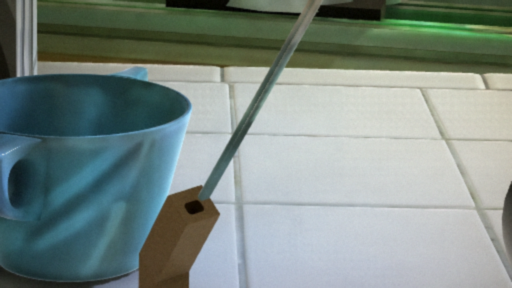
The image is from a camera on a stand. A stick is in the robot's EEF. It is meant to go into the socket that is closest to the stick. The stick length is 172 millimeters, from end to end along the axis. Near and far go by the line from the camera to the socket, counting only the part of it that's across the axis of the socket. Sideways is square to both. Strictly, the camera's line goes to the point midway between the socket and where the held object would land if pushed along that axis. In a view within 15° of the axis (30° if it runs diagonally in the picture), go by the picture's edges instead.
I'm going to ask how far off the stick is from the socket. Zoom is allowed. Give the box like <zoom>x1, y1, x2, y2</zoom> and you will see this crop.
<zoom>150, 120, 260, 230</zoom>
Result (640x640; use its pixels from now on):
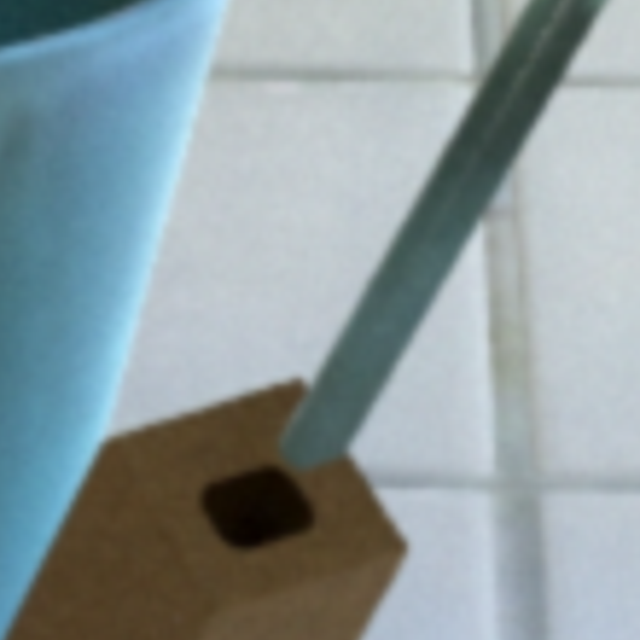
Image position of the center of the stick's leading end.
(313, 446)
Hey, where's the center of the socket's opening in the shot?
(257, 508)
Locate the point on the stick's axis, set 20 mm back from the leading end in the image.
(421, 256)
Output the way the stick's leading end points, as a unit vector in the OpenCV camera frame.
[-0.34, 0.58, 0.74]
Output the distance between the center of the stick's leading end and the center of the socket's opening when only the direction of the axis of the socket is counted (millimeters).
9.4
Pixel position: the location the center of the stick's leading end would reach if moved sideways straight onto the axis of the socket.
(303, 420)
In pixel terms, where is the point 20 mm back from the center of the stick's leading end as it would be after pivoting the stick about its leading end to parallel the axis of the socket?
(415, 251)
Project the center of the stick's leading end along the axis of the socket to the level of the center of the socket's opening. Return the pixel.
(266, 534)
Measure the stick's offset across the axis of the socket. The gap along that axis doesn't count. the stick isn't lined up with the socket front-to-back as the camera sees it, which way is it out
forward, toward the camera
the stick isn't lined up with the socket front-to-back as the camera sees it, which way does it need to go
back, away from the camera
